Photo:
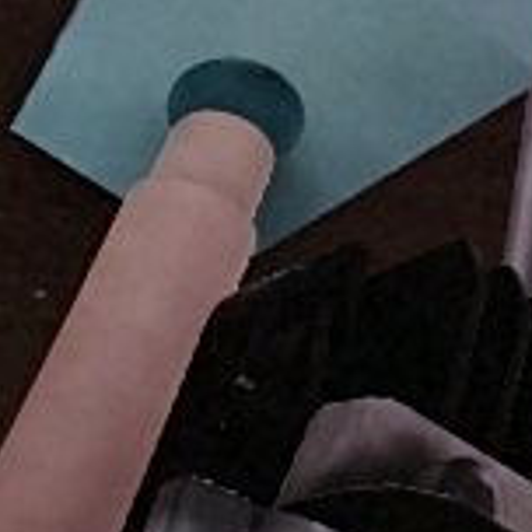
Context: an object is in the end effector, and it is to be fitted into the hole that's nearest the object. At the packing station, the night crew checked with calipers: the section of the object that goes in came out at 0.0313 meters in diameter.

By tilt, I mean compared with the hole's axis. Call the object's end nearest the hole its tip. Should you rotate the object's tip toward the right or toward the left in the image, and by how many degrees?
Toward the left, 4°
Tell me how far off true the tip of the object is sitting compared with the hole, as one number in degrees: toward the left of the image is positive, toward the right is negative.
-4°
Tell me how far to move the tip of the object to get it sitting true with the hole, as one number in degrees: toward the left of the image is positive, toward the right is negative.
4°
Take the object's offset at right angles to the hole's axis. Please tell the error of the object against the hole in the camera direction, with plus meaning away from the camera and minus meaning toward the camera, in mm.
+3.4 mm
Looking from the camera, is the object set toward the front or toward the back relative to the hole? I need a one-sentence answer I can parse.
It is set toward the back.
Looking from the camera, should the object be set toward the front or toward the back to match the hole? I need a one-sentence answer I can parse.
It should be set toward the front.
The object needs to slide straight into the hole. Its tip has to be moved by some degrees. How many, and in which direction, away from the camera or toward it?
11 degrees, away from the camera.
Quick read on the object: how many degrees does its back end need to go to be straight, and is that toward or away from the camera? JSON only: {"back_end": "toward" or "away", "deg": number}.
{"back_end": "toward", "deg": 11}
